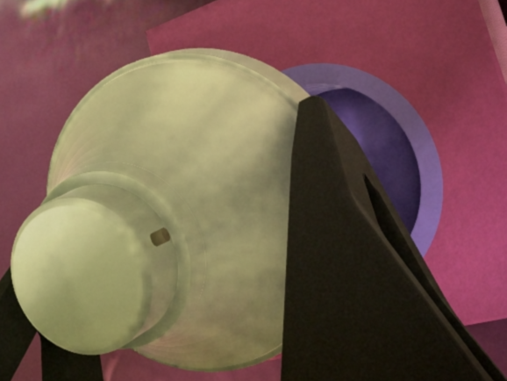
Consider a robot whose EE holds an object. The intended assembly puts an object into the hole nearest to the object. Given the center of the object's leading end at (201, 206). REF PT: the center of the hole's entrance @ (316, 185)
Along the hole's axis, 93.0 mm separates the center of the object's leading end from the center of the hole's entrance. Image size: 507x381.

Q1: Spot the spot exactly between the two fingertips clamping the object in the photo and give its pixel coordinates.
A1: (178, 191)
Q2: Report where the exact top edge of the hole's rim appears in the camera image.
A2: (298, 85)
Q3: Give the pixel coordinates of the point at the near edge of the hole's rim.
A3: (419, 168)
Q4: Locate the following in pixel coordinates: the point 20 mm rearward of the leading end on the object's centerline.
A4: (158, 231)
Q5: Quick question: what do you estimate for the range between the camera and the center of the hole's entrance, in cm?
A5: 24.3 cm
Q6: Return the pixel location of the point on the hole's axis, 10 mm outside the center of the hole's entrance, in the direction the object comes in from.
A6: (304, 187)
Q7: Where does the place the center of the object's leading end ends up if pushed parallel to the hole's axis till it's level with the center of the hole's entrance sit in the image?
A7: (354, 180)
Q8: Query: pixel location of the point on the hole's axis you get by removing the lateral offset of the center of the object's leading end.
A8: (150, 213)
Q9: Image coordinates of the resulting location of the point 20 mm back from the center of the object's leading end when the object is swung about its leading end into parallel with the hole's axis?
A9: (145, 215)
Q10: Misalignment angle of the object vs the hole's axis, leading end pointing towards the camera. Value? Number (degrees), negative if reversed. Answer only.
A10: -5
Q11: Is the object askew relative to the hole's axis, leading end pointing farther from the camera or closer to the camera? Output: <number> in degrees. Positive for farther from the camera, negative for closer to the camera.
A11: 5
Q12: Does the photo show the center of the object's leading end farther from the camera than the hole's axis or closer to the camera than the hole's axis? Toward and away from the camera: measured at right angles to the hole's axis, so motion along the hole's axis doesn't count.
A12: closer
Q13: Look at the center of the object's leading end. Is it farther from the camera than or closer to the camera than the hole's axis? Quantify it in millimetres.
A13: 11.5 mm closer
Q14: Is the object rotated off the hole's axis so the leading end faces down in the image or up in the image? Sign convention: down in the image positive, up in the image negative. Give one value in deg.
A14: -8
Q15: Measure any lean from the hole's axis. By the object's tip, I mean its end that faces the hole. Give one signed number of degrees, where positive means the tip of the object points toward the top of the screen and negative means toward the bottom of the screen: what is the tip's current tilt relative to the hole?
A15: 8
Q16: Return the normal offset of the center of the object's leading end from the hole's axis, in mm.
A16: 11.5
